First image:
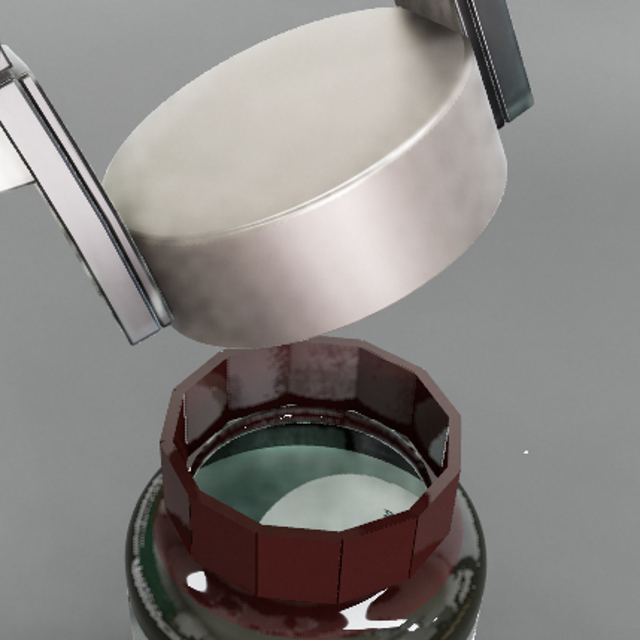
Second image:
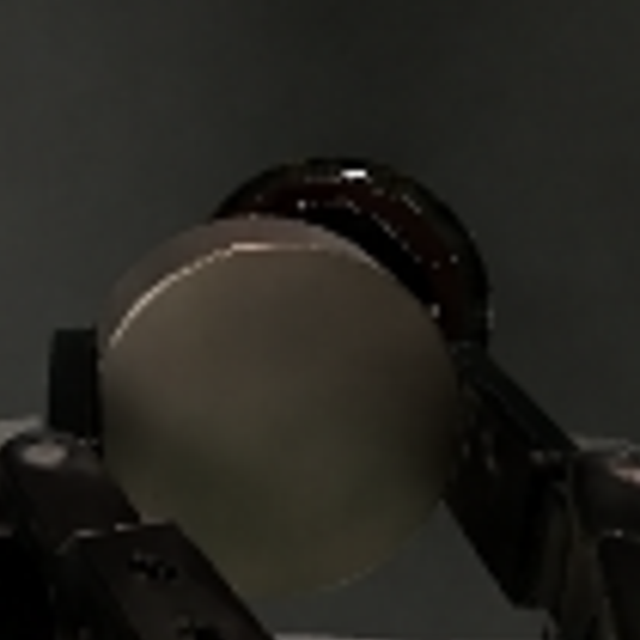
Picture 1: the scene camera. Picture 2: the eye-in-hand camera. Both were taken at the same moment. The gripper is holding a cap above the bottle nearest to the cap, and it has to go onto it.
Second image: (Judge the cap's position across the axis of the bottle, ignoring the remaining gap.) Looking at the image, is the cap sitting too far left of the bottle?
Yes
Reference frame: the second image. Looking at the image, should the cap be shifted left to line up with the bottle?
No
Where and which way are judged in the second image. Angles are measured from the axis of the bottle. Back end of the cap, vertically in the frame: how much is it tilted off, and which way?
15°, down
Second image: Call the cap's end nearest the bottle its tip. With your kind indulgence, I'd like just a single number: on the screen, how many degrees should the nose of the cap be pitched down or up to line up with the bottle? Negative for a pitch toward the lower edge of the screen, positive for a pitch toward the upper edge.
-15°
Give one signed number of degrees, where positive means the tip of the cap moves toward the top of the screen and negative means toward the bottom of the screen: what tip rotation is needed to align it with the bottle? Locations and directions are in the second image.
-15
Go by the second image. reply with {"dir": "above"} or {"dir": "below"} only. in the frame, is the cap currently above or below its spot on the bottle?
{"dir": "below"}
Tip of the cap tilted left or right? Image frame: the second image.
Left
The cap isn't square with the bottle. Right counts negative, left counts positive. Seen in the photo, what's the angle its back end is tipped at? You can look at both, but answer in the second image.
-20°
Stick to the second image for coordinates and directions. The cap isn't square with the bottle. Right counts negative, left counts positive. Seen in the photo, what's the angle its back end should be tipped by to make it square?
20°
